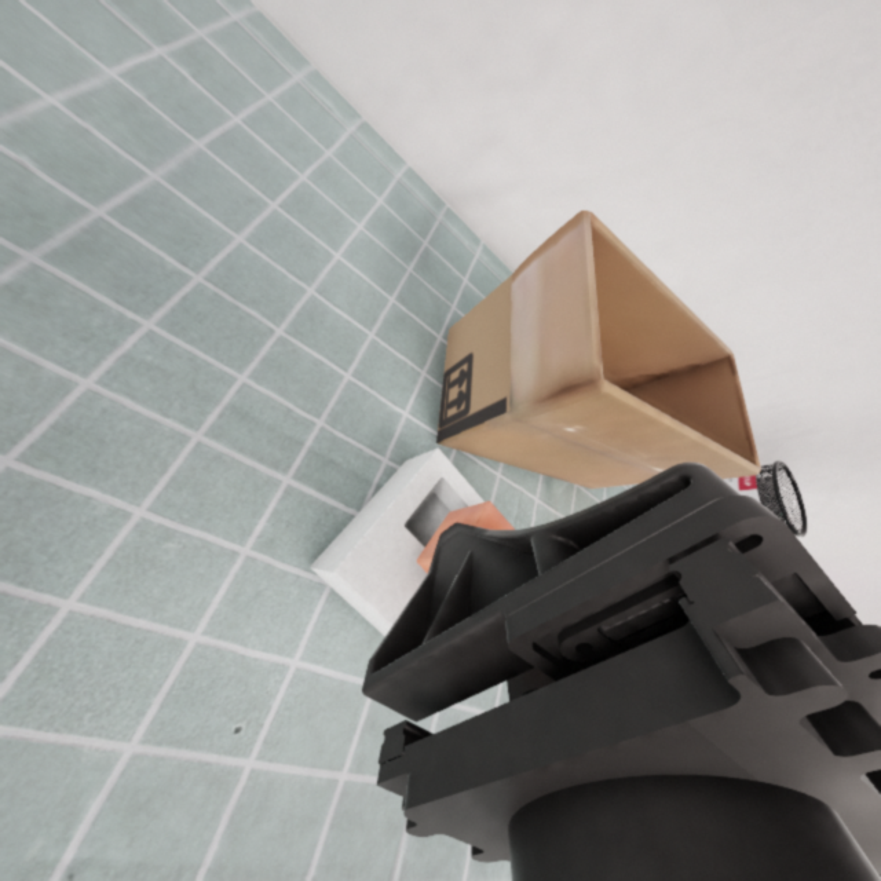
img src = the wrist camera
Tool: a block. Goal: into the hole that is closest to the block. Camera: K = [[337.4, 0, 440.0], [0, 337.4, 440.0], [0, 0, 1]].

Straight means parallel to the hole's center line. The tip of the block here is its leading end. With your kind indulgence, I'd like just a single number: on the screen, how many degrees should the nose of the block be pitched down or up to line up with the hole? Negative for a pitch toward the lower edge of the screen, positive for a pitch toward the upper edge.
+4°
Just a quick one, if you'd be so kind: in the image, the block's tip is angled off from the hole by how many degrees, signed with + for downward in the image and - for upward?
+4°
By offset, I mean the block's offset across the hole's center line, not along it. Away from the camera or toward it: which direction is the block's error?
Away from the camera.
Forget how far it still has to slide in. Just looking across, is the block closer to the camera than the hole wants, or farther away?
farther away
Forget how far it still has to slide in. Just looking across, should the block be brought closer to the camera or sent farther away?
closer
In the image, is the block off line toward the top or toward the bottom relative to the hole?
Toward the bottom
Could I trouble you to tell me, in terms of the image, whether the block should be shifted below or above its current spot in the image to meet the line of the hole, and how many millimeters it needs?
Above, 18.3 mm
